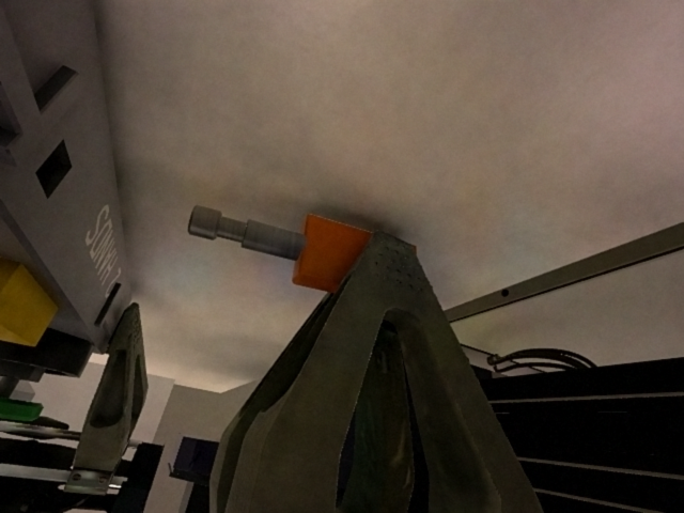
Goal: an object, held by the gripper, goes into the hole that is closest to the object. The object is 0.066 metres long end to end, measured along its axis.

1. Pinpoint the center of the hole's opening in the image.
(55, 169)
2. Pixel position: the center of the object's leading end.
(191, 218)
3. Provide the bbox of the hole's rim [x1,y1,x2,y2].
[35, 138, 71, 199]
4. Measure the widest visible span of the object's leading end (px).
31 px
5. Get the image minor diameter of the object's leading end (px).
4 px
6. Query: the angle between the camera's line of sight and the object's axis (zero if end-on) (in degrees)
83.4°
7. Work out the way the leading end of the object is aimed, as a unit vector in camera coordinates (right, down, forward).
[-0.92, -0.24, -0.32]
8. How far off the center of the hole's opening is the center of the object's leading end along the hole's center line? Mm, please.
26.4 mm
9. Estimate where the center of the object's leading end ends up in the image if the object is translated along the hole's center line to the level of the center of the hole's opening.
(69, 174)
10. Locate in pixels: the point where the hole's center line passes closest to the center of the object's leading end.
(189, 217)
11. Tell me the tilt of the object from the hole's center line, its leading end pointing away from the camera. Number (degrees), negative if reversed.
2.3
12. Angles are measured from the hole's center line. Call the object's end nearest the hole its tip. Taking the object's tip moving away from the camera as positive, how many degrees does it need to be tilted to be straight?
-2.3°
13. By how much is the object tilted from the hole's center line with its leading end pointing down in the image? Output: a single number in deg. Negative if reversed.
5.5
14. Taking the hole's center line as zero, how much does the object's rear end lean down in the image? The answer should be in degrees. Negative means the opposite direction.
-5.5
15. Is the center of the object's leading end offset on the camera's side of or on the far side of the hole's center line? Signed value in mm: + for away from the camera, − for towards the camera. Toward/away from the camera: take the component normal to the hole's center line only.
6.9
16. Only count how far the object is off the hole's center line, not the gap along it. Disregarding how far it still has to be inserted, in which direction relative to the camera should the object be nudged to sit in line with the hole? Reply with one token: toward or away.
toward
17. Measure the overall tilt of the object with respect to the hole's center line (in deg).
6.0°
